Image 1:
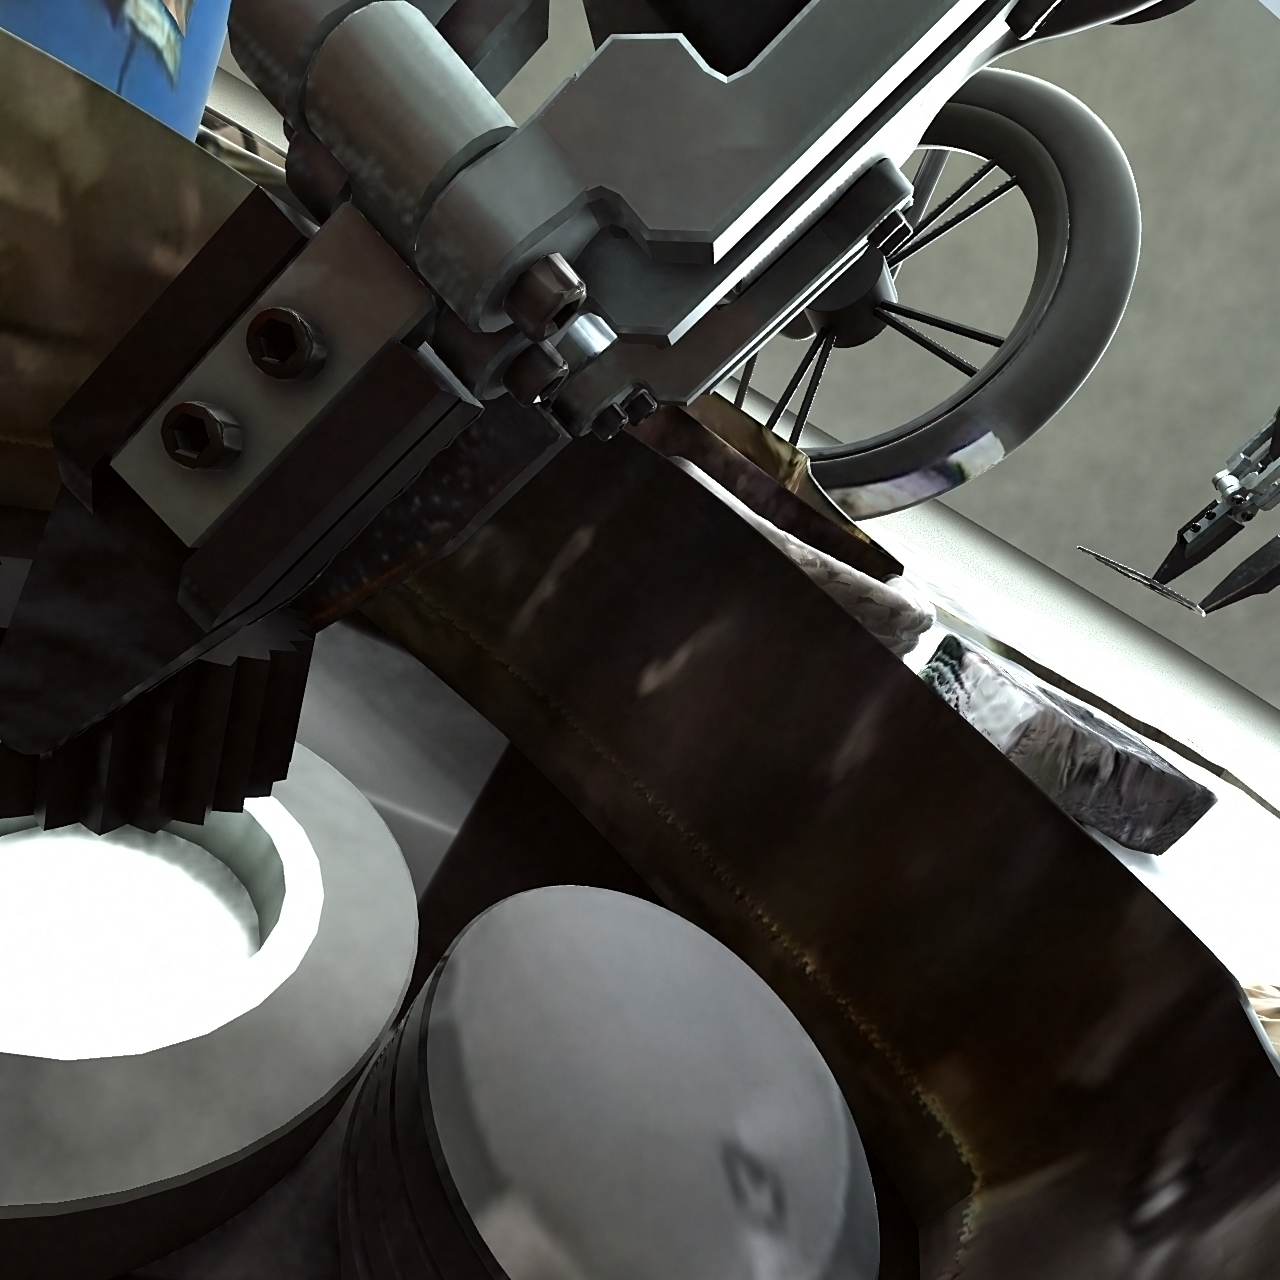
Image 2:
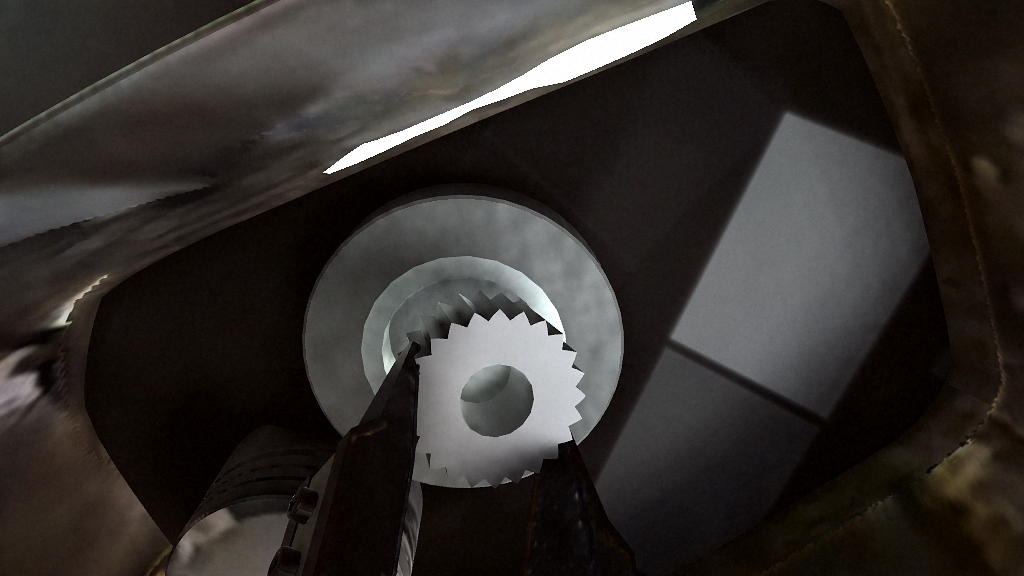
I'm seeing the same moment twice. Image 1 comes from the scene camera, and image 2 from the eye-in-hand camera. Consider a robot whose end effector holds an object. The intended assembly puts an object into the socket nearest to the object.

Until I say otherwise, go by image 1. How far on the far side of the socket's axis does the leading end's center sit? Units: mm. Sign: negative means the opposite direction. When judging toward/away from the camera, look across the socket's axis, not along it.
+3.7

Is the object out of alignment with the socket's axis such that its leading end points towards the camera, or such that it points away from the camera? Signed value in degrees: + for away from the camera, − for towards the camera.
-11

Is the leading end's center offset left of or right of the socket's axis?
left

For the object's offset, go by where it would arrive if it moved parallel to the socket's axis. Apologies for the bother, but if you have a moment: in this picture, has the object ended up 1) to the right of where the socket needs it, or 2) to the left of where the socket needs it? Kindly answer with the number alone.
2
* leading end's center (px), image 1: (127, 750)
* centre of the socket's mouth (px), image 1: (120, 871)
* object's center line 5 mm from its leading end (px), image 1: (132, 716)
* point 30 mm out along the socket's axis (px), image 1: (184, 701)
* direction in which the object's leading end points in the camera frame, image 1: [-0.28, 0.92, 0.25]
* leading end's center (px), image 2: (478, 371)
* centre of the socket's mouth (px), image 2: (464, 354)
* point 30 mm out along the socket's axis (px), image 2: (459, 411)
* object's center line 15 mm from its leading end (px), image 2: (491, 392)
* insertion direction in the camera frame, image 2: [-0.03, -0.33, 0.94]
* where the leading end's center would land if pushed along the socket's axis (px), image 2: (479, 341)
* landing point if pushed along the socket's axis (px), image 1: (94, 846)

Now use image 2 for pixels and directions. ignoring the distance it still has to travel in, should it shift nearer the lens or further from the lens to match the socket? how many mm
further from the lens, 4.0 mm

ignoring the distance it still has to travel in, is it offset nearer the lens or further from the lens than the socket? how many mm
nearer the lens, 4.0 mm
